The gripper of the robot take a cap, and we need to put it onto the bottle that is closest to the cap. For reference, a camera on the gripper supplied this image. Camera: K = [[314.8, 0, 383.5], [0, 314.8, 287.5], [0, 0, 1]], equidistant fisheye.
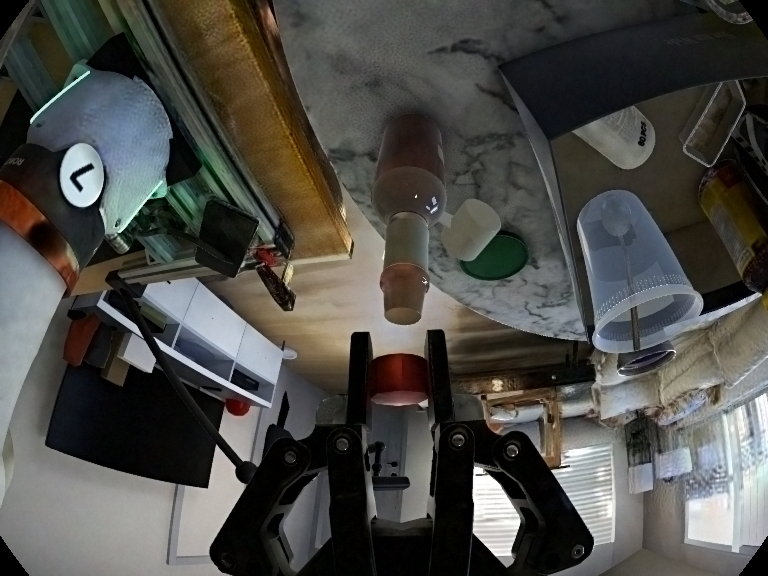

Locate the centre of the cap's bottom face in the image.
(398, 364)

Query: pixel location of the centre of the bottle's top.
(402, 316)

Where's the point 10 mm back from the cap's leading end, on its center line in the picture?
(399, 387)

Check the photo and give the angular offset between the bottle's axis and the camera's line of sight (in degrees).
61°

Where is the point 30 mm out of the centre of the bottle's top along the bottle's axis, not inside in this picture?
(398, 375)

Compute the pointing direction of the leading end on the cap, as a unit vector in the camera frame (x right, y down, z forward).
[0.00, -0.82, 0.58]

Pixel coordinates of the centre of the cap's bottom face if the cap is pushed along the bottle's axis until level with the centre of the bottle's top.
(402, 305)

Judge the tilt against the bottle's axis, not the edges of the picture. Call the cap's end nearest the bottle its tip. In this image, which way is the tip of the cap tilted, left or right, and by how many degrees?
Left, 5 degrees

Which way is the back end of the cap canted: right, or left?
It's canted right.

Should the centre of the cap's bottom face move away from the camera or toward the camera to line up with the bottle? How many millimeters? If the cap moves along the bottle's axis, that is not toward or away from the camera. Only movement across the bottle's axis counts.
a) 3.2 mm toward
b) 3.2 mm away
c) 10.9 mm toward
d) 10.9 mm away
d

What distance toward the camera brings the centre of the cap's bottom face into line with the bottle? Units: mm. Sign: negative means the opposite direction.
-10.9

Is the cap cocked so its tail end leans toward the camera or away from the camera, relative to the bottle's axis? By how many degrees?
Toward, 1°
